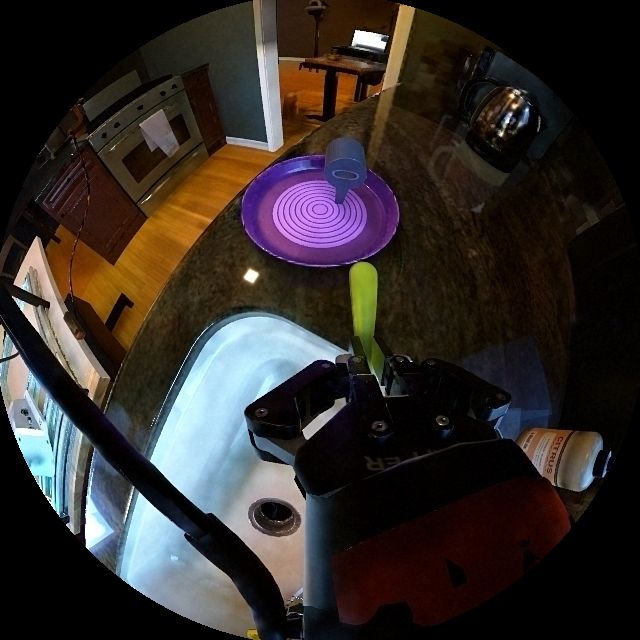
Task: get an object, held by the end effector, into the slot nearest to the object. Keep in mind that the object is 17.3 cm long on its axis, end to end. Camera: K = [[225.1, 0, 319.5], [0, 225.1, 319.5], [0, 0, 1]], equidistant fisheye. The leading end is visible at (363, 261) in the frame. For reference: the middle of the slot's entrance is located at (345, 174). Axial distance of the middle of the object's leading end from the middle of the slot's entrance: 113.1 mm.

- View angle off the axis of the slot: 38 deg

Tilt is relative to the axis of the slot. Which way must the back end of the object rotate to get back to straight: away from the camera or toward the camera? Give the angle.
Toward the camera, 14°

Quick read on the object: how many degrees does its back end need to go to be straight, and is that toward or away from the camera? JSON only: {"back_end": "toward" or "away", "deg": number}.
{"back_end": "toward", "deg": 14}
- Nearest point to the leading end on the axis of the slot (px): (346, 261)
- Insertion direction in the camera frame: [0.06, -0.96, 0.26]
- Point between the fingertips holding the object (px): (364, 348)
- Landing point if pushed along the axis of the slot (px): (358, 174)
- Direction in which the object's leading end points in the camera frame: [0.01, -1.00, 0.03]
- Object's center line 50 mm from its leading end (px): (363, 324)
